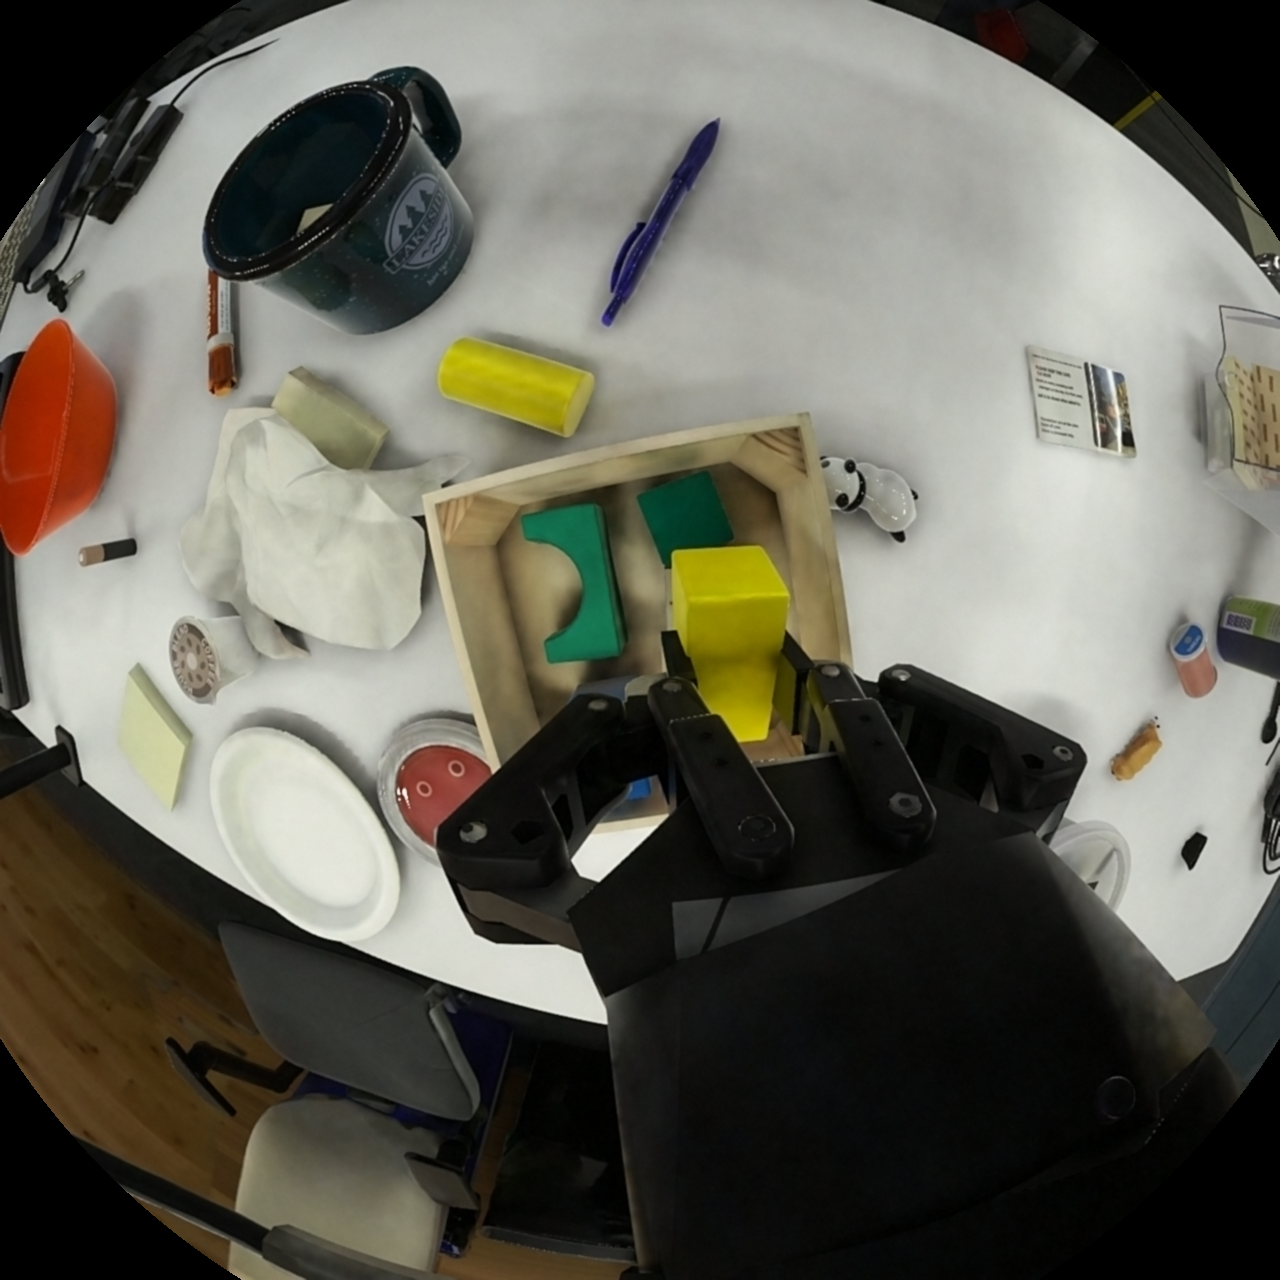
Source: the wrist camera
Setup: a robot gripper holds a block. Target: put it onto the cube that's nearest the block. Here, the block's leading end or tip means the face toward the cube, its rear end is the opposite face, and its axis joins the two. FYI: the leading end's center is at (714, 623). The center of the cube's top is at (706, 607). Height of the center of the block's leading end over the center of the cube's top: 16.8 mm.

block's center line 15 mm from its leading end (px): (722, 651)
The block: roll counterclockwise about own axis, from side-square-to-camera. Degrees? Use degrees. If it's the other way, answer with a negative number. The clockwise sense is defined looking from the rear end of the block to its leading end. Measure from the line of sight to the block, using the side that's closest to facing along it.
-15
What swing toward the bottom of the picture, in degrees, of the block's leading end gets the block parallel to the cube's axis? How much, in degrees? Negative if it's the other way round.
27
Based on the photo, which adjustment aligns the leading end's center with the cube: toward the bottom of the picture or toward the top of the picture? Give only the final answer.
up
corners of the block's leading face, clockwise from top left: (671, 549), (762, 544), (748, 683), (673, 689)
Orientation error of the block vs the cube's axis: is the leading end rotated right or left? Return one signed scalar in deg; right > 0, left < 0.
-6
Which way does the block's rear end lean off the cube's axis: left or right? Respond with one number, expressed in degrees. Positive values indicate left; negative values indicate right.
-6
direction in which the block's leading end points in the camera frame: [-0.06, -0.62, 0.78]
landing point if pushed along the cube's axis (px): (710, 616)
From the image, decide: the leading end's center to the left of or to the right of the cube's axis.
right
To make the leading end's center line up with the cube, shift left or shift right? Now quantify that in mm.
1.8 mm left
